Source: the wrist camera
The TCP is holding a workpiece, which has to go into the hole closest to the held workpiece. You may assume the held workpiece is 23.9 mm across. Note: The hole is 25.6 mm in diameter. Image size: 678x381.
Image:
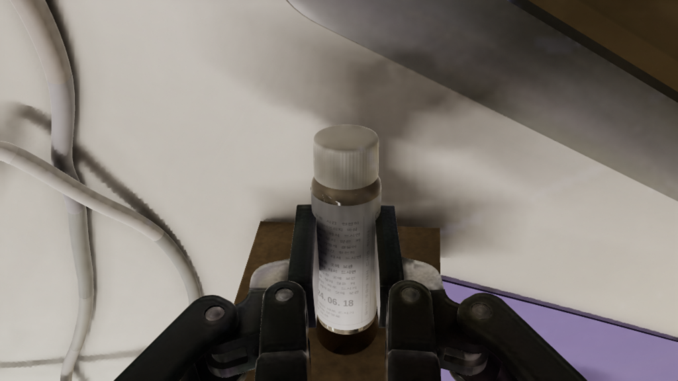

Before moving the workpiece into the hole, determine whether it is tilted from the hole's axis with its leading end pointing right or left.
Left

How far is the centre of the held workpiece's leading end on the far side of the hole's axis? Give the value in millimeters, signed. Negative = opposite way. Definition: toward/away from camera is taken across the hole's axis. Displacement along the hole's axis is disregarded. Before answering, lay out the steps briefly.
Leading end at (346, 314), hole at (346, 324)
Gap along the axis ≈ 5.0 mm
Pushed straight in, it lands at (347, 320)
Its miss has a component of 3.9 px away from the camera
Scale that way ≈ 2.22 px/mm
Offset = 3.9 / 2.22 = 1.8 mm
=> 1.8

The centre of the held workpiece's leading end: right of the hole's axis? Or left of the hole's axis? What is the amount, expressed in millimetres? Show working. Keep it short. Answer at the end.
Leading end at (346, 314), hole at (346, 324)
Gap along the axis ≈ 5.0 mm
Pushed straight in, it lands at (347, 320)
Its miss has a component of 1.7 px right
Scale that way ≈ 2.47 px/mm
Offset = 1.7 / 2.47 = 0.7 mm
=> 0.7 mm right

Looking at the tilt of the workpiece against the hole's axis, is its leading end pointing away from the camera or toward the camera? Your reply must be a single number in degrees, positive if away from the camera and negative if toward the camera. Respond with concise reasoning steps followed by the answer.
If it were straight, the workpiece would be seen about 30° from end-on
It's seen about 45° from end-on
Its rear end leans 45 - 30 = 15° away from the camera, so its leading end points toward the camera
=> -15
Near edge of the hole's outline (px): (352, 354)
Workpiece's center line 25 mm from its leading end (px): (346, 265)
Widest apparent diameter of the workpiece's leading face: 58 px
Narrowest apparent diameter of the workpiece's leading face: 42 px
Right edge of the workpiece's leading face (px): (375, 311)
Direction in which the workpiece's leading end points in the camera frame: [0.01, 0.86, 0.51]
